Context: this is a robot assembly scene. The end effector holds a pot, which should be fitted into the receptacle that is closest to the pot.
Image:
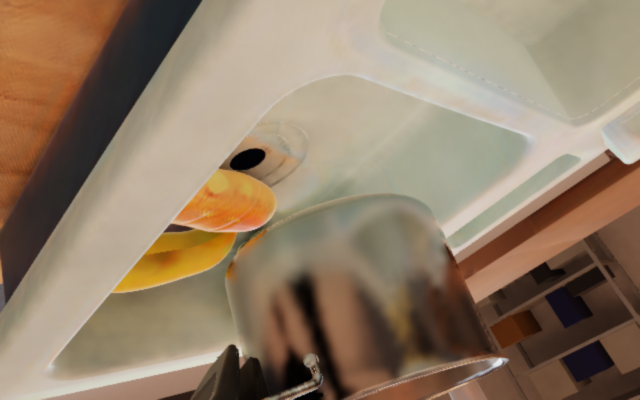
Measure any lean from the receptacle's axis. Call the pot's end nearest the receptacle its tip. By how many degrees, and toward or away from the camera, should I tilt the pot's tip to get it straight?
2.4 degrees, toward the camera.
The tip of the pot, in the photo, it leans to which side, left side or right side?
right
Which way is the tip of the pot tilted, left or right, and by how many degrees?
Right, 6.1 degrees
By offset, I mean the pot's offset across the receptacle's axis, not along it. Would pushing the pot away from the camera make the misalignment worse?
No
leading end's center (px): (329, 246)
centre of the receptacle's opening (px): (299, 262)
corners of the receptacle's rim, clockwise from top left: (313, 58), (552, 144), (293, 335), (28, 388)
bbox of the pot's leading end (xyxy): [227, 189, 424, 290]
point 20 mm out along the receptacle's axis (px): (316, 301)
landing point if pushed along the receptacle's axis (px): (322, 233)
